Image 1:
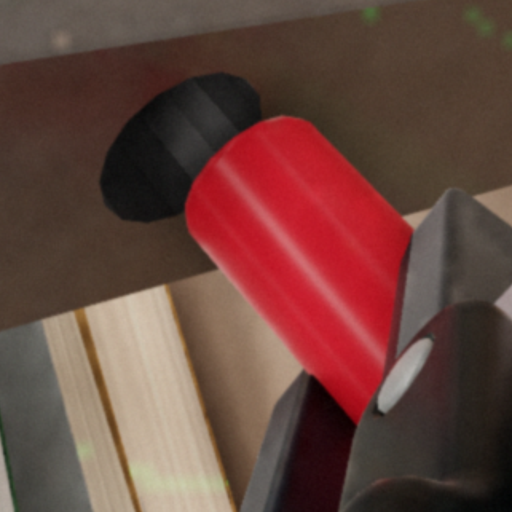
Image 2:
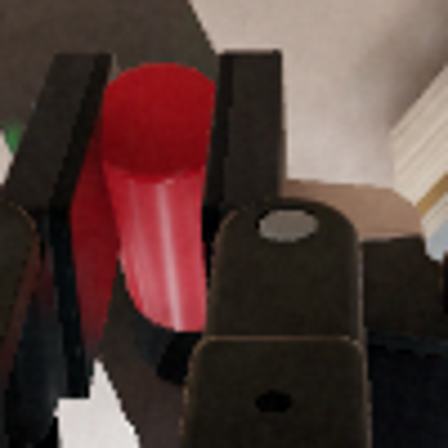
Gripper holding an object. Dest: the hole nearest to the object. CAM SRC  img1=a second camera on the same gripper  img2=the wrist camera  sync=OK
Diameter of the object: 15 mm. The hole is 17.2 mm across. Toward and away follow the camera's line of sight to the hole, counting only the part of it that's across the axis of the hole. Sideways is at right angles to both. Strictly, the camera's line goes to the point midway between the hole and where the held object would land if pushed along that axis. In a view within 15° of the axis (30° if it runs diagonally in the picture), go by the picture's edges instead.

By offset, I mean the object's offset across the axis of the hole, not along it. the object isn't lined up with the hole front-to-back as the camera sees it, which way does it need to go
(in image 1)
forward, toward the camera
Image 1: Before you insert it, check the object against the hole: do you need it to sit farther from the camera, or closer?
Closer
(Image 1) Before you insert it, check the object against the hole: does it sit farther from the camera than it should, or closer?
Farther
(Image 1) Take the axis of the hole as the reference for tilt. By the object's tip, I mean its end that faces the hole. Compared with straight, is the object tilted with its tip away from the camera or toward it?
It's tilted with its tip toward the camera.
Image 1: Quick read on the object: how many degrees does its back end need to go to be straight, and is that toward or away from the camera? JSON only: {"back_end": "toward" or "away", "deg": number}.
{"back_end": "toward", "deg": 6}
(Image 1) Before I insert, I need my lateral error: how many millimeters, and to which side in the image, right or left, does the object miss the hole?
3.0 mm, right
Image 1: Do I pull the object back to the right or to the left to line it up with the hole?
left
